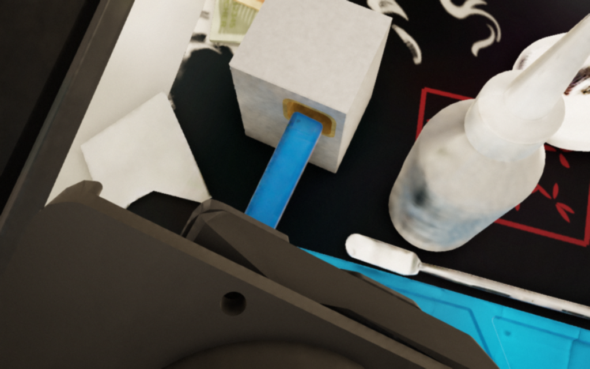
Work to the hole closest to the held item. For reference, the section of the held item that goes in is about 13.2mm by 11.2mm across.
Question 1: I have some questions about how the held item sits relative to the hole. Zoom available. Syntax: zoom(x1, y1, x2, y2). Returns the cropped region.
zoom(230, 80, 380, 230)
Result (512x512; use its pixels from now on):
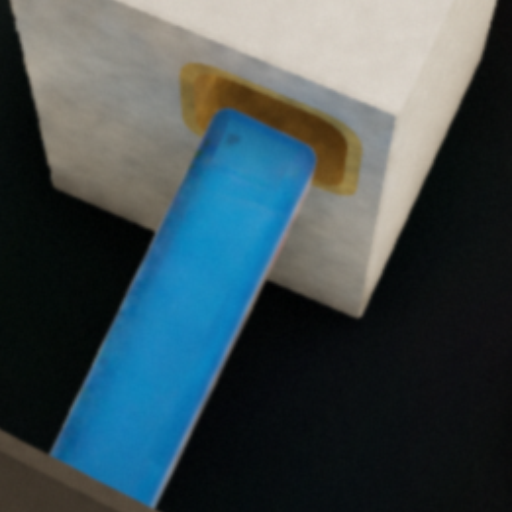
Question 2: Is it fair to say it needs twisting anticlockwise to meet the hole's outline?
Yes
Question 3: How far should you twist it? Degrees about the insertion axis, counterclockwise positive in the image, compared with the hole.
+4
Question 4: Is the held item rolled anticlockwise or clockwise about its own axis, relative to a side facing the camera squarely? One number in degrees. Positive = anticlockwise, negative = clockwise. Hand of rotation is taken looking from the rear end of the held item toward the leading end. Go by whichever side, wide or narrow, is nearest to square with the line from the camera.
6
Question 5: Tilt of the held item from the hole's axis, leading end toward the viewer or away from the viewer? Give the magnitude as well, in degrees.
6 degrees away
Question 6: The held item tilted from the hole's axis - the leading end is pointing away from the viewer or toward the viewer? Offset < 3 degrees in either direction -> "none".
Away
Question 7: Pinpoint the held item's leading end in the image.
(267, 139)
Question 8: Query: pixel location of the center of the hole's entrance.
(269, 130)
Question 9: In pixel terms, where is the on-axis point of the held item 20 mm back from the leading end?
(197, 282)
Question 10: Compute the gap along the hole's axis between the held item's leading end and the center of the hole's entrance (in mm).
1
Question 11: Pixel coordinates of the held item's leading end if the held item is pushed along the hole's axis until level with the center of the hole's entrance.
(271, 131)
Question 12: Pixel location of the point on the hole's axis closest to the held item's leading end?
(265, 138)
